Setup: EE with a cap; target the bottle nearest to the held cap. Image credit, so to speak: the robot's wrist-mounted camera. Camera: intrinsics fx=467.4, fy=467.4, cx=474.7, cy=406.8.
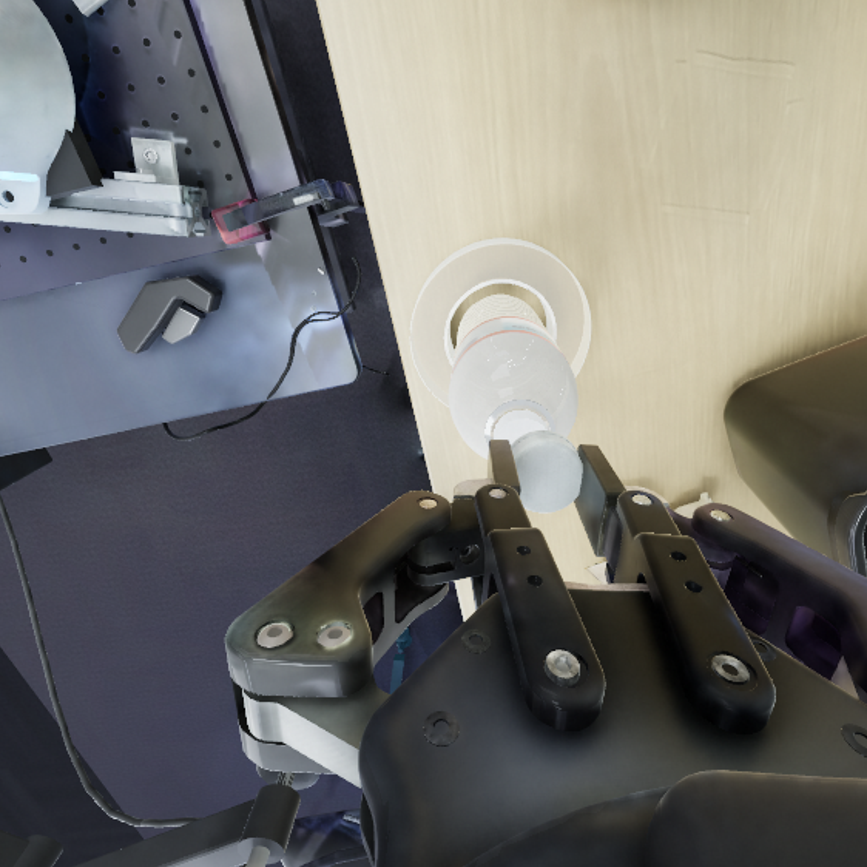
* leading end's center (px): [541, 466]
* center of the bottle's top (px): [522, 444]
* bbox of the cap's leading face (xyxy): [503, 429, 579, 500]
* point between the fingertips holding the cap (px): [541, 466]
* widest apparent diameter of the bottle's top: 57 px
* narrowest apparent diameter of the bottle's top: 51 px
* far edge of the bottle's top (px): [528, 469]
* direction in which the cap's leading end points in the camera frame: [-0.01, -0.27, 0.96]
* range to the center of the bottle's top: 18.4 cm
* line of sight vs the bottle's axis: 27°
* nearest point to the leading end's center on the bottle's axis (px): [525, 460]
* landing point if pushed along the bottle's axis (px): [536, 450]
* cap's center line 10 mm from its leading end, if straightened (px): [544, 480]

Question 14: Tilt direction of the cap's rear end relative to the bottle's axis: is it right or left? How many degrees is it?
right, 2°

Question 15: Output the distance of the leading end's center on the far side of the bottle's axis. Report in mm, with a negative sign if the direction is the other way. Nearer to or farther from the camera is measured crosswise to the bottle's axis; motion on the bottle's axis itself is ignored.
+4

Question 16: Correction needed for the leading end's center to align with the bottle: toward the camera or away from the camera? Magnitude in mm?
toward, 4 mm

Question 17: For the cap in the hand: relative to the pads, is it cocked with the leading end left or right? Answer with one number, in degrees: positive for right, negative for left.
0

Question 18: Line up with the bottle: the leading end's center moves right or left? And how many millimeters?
left, 5 mm

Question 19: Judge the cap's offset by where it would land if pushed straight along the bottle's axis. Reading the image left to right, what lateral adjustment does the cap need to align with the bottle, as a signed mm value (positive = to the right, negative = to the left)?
-5 mm
